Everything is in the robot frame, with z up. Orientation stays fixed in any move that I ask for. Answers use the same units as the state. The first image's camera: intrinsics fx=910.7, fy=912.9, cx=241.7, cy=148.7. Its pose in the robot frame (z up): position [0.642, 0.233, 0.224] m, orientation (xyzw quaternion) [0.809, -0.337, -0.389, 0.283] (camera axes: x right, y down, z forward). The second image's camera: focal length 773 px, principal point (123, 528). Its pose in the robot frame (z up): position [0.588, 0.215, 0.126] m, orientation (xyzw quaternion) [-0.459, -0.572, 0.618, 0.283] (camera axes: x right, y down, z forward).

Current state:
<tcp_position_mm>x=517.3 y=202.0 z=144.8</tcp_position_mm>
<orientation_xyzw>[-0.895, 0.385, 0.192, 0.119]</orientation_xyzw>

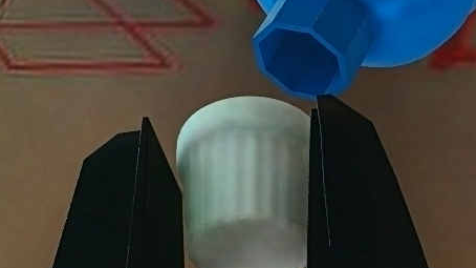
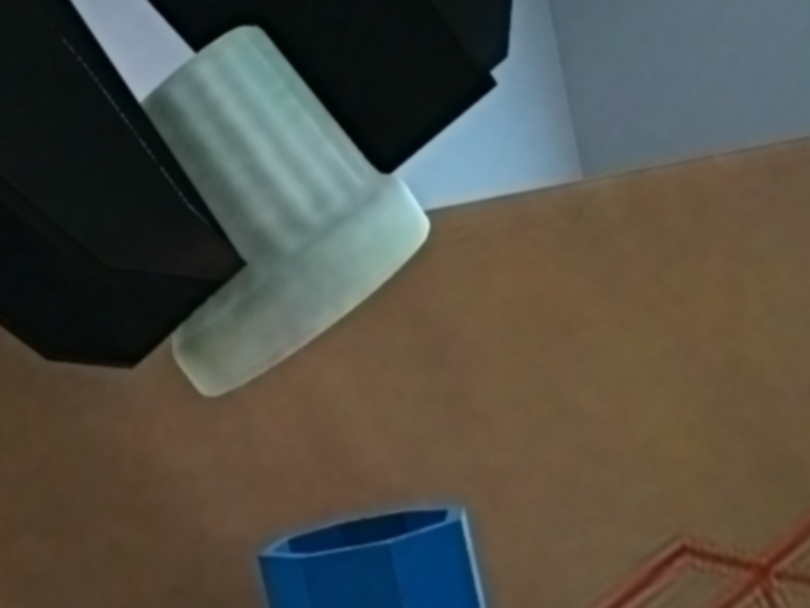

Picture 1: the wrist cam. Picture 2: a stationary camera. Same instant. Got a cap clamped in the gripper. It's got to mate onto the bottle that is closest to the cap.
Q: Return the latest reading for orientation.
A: [-0.895, 0.385, 0.192, 0.119]

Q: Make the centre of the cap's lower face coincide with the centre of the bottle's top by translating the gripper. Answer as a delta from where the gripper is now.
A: x=0.1 y=-0.1 z=-21.5
